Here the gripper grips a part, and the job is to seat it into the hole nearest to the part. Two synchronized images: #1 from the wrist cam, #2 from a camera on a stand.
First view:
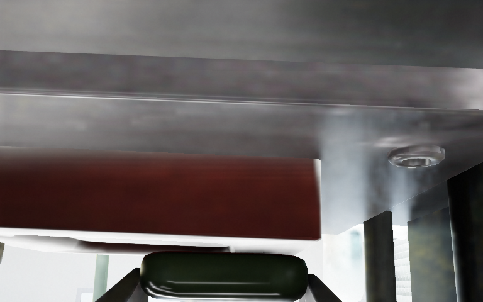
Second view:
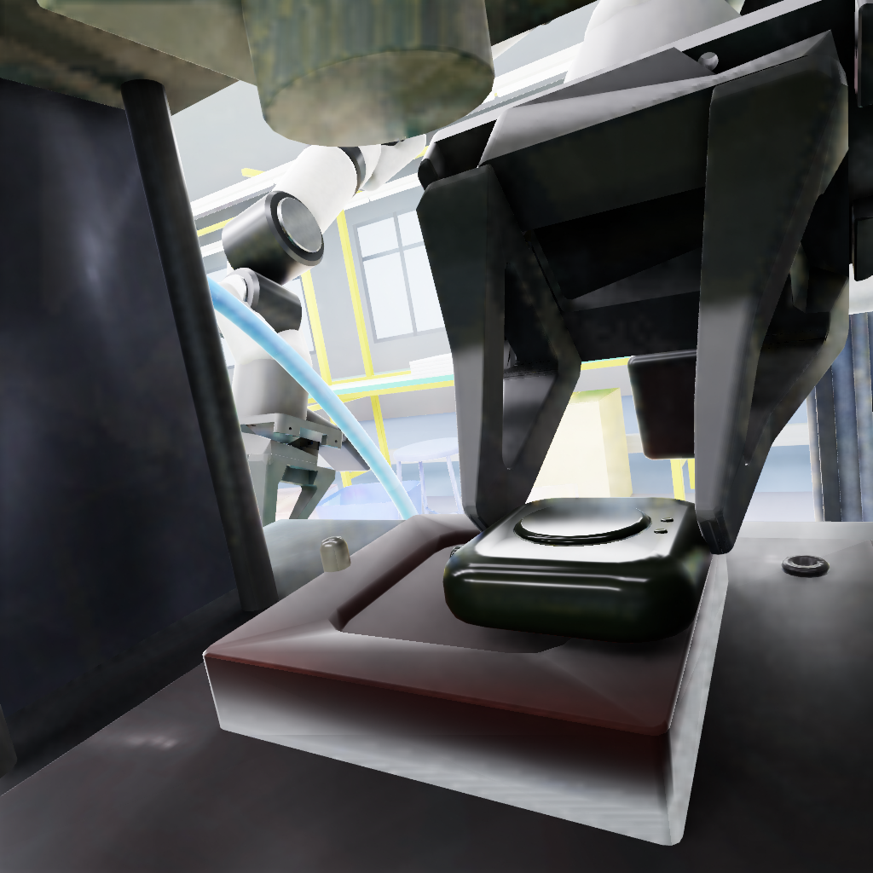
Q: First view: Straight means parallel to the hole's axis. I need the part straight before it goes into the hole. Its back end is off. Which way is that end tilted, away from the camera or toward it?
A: Toward the camera.

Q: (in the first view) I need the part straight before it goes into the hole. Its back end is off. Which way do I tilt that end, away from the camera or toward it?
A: Away from the camera.

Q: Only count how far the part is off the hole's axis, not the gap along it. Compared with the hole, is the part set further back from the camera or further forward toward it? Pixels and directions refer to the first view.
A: Further back

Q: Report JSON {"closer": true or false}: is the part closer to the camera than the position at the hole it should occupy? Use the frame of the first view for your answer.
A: {"closer": false}

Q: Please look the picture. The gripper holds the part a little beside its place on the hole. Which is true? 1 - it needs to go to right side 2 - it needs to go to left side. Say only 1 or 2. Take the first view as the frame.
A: 2

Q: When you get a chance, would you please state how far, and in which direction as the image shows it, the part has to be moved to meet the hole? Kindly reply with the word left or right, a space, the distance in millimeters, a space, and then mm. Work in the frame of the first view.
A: left 22.2 mm
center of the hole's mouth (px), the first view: [141, 248]
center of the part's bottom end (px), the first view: [226, 261]
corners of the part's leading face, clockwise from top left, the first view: [135, 248], [311, 253], [290, 269], [166, 266]
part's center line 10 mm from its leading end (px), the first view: [224, 301]
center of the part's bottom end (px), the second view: [586, 581]
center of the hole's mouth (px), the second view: [485, 575]
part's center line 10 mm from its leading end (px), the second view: [580, 525]
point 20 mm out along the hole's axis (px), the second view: [470, 478]
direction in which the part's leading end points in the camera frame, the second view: [0.13, 0.98, 0.13]
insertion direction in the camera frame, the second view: [0.17, 0.97, 0.16]
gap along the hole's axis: 2.1 mm
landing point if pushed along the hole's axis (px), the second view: [588, 592]
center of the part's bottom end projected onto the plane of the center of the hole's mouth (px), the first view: [226, 253]

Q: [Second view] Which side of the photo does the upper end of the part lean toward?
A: The right.

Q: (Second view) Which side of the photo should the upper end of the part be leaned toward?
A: The left.

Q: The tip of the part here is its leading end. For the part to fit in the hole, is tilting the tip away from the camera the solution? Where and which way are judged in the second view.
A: Yes

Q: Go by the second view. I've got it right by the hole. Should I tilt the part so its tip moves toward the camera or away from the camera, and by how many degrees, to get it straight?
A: Tip away from the camera, 2°
